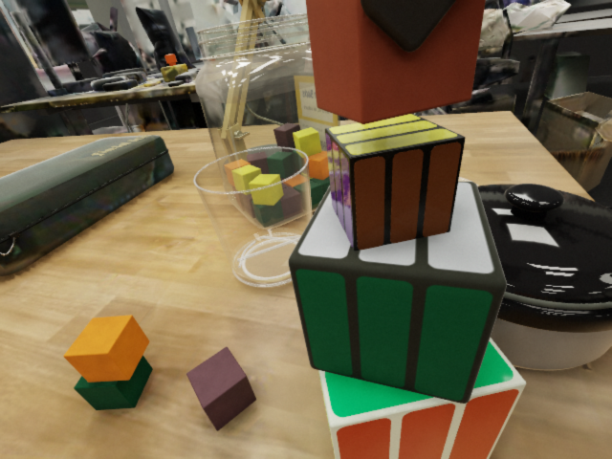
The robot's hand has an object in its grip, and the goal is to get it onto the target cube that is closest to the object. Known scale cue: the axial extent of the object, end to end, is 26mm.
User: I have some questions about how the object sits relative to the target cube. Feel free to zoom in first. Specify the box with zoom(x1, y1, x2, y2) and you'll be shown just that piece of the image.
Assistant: zoom(280, 0, 570, 290)
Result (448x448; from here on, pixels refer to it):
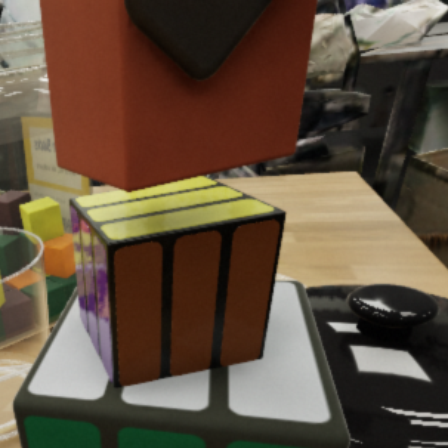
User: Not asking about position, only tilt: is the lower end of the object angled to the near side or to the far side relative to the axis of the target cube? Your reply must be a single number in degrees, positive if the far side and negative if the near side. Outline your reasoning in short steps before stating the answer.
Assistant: If it were straight, the object would be seen about 78° from end-on
It's seen about 79° from end-on
Its upper end leans 79 - 78 = 1° to the far side, so its lower end points to the near side
So: -1
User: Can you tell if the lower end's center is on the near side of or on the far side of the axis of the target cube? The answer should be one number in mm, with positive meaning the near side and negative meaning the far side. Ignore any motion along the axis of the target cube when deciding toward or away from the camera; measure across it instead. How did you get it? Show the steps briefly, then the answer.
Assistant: Lower end at (163, 162), target cube at (163, 203)
Gap along the axis ≈ 8.6 mm
Pushed straight on, it lands at (162, 218)
Its miss has a component of 14.9 px to the near side
Scale that way ≈ 1.81 px/mm
Offset = 14.9 / 1.81 = 8.2 mm
So: 8.2
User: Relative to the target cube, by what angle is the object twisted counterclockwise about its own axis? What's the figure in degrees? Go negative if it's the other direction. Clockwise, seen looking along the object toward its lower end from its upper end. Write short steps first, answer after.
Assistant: Across its lower end, its midline runs from (86, 179) to (234, 147)
Matched to the target cube, that would run from (81, 176) to (242, 148)
So it's rolled about 10° counterclockwise
So: 10
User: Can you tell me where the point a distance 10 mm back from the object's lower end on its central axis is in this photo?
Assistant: (163, 87)
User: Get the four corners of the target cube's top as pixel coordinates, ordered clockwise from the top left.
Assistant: (68, 197), (204, 173), (288, 210), (106, 243)
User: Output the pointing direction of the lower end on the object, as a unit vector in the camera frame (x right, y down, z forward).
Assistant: [0.13, 0.84, 0.52]
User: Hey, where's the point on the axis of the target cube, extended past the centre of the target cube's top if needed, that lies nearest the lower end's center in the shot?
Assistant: (164, 151)
